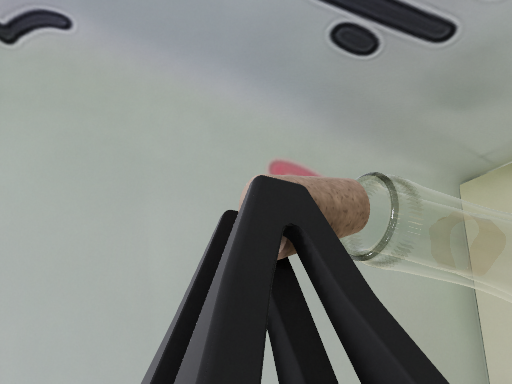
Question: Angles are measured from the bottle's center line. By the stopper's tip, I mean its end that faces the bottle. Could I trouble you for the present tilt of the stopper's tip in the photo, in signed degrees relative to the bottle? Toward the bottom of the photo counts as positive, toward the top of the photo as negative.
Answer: -16°

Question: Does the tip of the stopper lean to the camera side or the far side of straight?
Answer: It leans to the far side, by 12°.

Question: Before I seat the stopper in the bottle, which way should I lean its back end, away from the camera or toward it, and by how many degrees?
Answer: Away from the camera, by 12 degrees.

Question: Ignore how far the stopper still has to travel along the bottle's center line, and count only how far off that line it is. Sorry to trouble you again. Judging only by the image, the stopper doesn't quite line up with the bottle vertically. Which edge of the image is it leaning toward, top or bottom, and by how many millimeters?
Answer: Top, 2 mm
